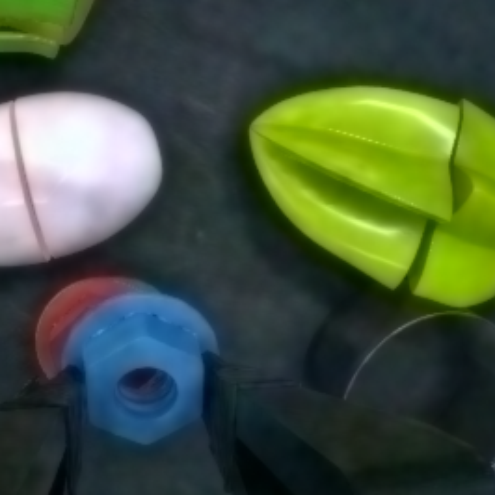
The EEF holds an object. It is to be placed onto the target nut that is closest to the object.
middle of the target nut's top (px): (103, 358)
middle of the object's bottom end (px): (140, 360)
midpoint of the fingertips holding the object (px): (141, 377)
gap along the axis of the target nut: 13 mm
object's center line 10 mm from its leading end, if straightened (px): (143, 377)
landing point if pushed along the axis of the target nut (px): (137, 341)
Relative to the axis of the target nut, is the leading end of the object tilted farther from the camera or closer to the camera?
closer
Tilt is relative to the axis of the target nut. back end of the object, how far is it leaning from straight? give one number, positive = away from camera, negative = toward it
+11°
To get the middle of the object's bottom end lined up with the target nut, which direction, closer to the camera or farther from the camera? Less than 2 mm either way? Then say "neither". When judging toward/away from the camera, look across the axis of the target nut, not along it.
farther
